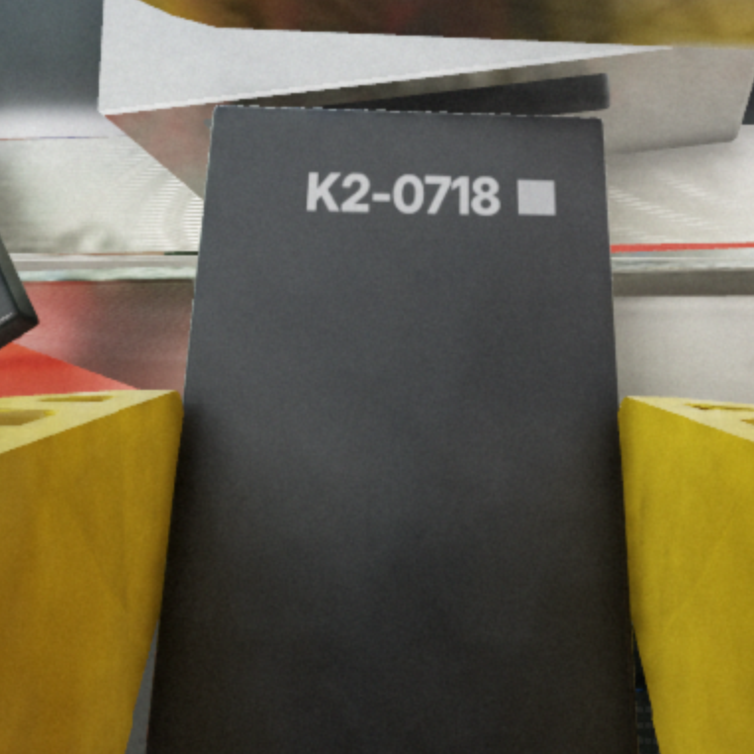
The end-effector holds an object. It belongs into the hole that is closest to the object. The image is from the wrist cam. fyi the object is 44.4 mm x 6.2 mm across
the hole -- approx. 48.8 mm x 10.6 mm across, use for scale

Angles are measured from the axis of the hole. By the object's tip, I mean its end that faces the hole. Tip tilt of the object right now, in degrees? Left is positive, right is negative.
-4°

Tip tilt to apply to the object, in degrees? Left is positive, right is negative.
+4°

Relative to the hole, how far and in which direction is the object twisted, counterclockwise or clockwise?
It's twisted 12° clockwise.

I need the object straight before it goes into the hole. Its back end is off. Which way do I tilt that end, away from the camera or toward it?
Away from the camera.

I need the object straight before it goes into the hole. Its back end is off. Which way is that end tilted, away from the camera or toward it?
Toward the camera.

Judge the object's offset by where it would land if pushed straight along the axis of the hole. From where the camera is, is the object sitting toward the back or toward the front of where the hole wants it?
front

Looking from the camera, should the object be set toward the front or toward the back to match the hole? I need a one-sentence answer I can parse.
It should be set toward the back.

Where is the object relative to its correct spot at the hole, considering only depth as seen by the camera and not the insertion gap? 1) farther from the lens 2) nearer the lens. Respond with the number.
2
